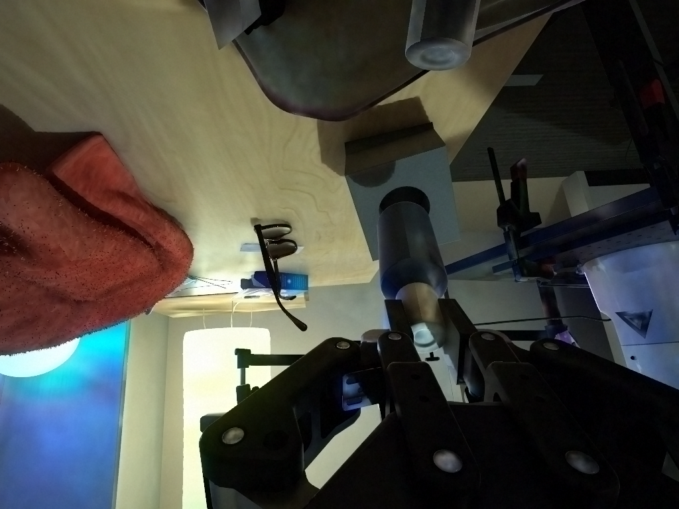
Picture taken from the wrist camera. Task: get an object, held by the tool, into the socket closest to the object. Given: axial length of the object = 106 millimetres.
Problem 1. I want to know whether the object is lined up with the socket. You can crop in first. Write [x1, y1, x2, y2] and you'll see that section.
[270, 60, 570, 360]
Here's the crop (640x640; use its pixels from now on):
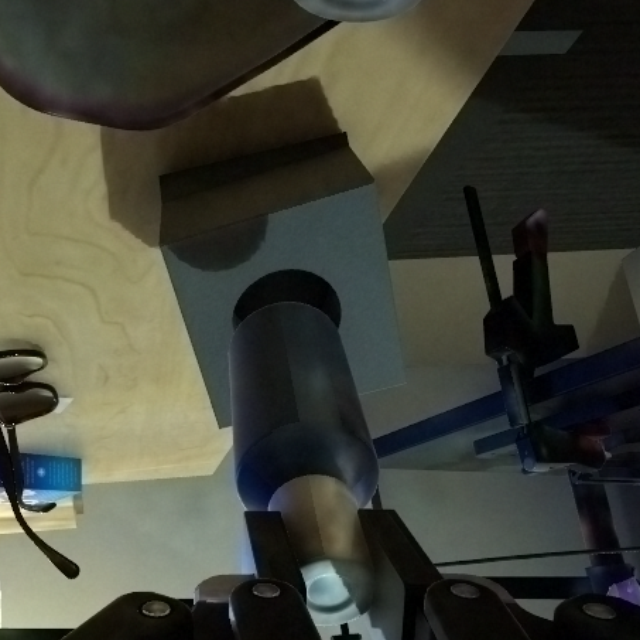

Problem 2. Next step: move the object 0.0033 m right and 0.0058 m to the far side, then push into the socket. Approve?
Yes. It's already straight, so go ahead.

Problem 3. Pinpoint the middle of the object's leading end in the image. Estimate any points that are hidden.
[283, 348]

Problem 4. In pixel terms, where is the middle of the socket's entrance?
[286, 319]

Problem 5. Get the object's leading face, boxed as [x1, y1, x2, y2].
[229, 300, 338, 393]

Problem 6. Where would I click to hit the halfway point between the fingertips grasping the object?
[316, 550]

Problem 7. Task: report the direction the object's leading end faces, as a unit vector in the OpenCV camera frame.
[0.05, -0.55, 0.83]

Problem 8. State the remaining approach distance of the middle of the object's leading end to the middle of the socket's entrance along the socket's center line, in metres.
0.0314 m

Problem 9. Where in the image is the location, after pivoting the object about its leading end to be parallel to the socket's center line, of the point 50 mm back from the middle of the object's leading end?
[304, 436]

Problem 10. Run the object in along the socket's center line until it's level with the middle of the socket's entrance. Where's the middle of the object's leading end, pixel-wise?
[273, 307]
